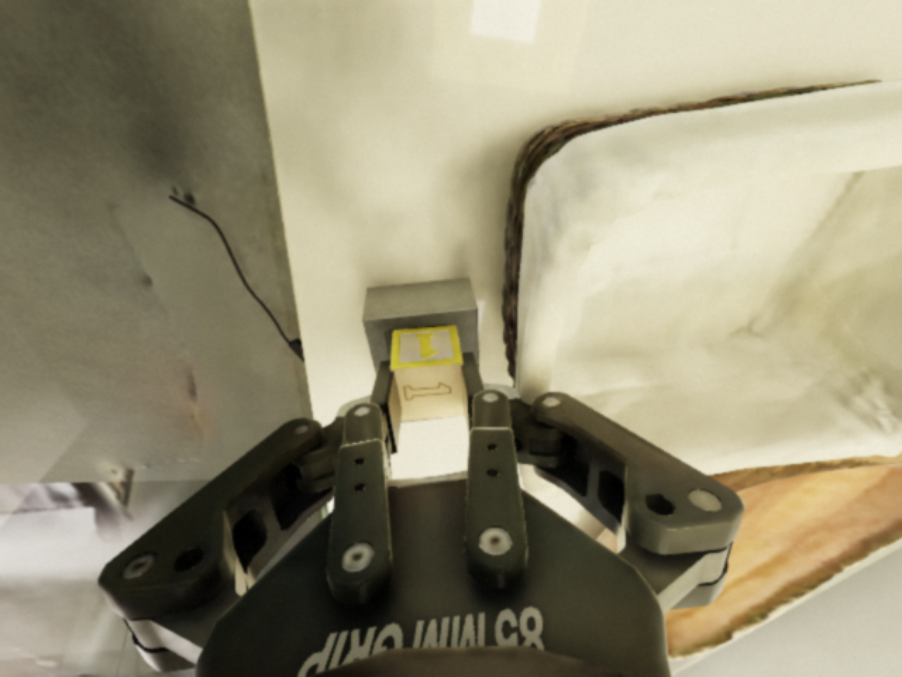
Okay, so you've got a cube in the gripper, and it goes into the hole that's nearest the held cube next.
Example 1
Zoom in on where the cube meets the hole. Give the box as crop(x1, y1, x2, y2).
crop(350, 270, 500, 420)
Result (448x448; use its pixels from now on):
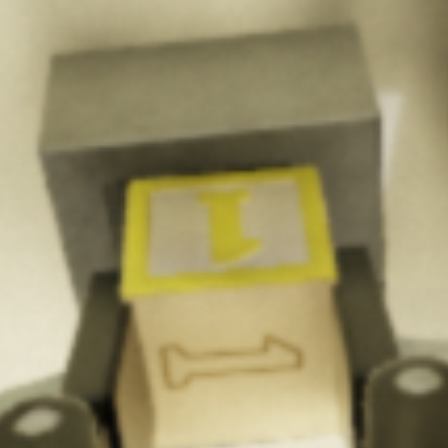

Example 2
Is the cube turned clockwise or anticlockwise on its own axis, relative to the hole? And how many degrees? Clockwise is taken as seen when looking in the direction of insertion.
2° clockwise

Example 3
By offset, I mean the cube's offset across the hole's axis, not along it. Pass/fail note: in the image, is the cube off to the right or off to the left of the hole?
Off to the right

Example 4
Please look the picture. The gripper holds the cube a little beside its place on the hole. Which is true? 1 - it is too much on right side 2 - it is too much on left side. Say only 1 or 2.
1

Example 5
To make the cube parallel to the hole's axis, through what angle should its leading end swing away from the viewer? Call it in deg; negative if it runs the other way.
-4

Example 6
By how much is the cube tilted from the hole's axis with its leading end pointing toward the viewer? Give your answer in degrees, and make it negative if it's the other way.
-4

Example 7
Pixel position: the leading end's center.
(229, 248)

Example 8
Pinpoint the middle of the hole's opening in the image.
(208, 247)

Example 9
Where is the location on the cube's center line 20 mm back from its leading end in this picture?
(232, 326)

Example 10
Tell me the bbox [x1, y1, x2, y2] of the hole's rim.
[100, 161, 305, 324]

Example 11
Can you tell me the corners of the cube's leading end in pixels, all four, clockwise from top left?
(126, 178), (317, 163), (323, 313), (149, 327)

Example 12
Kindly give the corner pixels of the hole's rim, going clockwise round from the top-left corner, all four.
(100, 182), (294, 161), (305, 305), (130, 324)

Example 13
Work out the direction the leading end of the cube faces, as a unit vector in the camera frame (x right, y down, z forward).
[-0.08, -0.55, 0.83]

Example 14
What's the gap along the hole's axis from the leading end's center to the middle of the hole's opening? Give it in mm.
2.9 mm

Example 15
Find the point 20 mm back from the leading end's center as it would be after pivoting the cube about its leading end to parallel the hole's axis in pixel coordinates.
(235, 333)

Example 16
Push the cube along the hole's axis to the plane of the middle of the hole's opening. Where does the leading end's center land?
(228, 237)
